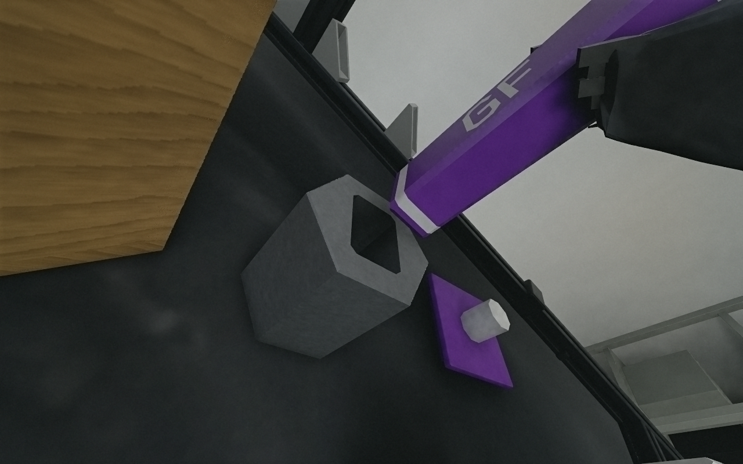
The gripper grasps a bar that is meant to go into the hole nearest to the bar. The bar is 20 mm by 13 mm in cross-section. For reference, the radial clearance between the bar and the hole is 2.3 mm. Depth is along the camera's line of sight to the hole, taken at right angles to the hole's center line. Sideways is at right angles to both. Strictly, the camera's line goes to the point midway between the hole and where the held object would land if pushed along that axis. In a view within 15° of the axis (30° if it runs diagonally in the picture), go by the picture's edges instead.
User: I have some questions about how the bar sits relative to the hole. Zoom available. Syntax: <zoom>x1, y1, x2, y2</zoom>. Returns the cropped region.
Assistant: <zoom>290, 0, 720, 430</zoom>
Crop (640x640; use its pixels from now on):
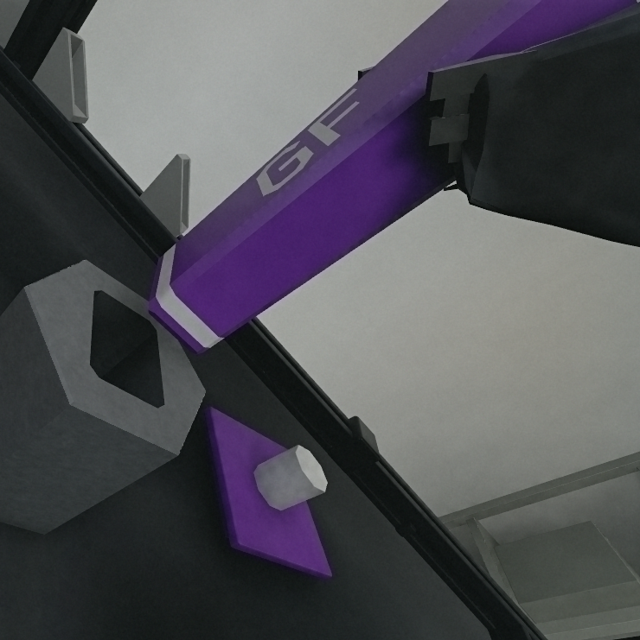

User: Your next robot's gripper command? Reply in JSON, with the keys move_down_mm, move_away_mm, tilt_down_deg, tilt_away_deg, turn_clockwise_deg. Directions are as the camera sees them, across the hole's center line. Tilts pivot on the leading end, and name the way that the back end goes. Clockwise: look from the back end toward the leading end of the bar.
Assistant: {"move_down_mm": -0.2, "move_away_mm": -0.2, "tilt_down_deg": -2, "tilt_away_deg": -1, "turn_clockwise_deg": -13}

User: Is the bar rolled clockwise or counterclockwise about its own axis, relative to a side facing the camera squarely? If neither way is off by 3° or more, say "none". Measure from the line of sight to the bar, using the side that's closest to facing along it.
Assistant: Counterclockwise

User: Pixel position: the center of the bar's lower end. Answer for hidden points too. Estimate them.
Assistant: x=173, y=307

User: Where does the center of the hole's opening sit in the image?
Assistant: x=127, y=345

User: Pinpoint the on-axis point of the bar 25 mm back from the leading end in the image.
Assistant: x=294, y=211

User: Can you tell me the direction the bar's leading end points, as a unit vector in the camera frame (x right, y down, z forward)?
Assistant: [-0.67, 0.53, 0.51]

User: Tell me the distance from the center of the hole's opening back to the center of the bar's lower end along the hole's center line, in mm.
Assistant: 12.5

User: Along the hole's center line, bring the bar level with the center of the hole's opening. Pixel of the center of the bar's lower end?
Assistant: x=128, y=345
